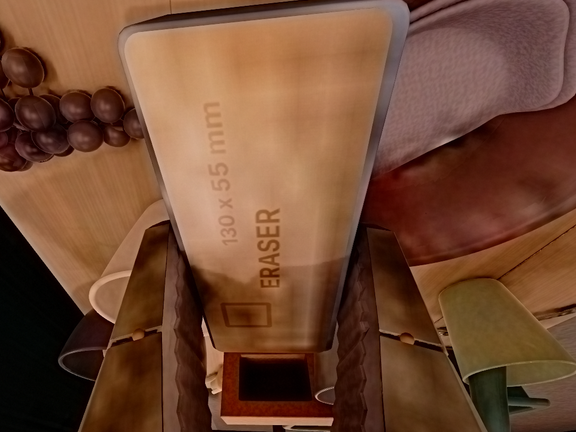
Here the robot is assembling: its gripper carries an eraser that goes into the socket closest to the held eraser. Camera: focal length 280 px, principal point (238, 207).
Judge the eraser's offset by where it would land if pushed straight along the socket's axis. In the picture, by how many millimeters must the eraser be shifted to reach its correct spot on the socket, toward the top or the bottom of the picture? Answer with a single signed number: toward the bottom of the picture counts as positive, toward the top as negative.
-5.9 mm
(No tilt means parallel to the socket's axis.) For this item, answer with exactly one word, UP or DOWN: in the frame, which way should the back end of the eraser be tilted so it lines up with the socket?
DOWN
